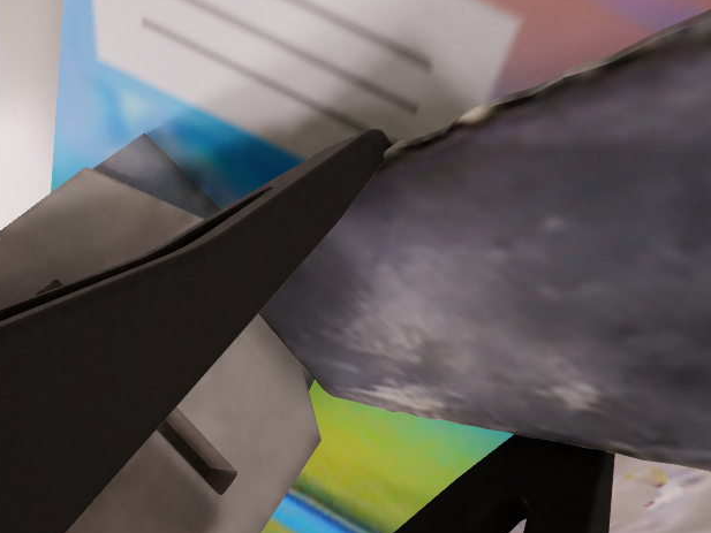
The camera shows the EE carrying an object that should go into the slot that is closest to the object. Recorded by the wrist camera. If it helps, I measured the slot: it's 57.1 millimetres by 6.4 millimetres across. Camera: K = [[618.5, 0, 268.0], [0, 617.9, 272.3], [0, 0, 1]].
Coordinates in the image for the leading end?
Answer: (266, 319)
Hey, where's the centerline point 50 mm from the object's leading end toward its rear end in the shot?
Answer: (407, 311)
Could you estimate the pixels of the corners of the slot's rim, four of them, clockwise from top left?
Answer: (30, 298), (56, 276), (238, 473), (221, 497)
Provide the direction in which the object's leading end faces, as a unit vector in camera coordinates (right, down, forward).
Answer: [-0.47, 0.09, 0.88]
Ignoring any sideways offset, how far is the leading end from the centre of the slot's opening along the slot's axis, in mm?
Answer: 1.1 mm
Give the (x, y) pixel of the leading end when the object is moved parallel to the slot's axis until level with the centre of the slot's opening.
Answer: (263, 320)
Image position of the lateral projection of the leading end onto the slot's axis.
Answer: (144, 391)
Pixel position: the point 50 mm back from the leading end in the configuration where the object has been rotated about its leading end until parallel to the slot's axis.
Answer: (431, 280)
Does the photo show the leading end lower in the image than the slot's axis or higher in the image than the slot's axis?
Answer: higher
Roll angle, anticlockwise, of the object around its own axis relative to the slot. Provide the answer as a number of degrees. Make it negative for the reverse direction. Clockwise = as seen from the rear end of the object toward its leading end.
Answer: 1
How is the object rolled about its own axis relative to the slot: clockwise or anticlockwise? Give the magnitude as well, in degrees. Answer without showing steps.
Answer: anticlockwise, 1°
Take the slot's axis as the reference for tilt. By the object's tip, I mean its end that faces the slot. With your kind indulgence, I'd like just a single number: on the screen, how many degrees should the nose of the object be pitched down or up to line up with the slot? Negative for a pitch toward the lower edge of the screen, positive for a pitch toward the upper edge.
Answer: -5°
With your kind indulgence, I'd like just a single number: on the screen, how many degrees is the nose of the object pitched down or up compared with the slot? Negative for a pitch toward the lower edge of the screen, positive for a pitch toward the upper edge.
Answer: +5°
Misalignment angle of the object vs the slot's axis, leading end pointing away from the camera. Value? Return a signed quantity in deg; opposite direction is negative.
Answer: 8
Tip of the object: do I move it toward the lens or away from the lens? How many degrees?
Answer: Toward the lens, 8°
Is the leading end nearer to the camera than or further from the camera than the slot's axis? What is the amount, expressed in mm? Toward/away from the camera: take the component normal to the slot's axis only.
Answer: further, 32.8 mm
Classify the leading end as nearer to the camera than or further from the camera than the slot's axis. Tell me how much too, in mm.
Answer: further, 32.8 mm
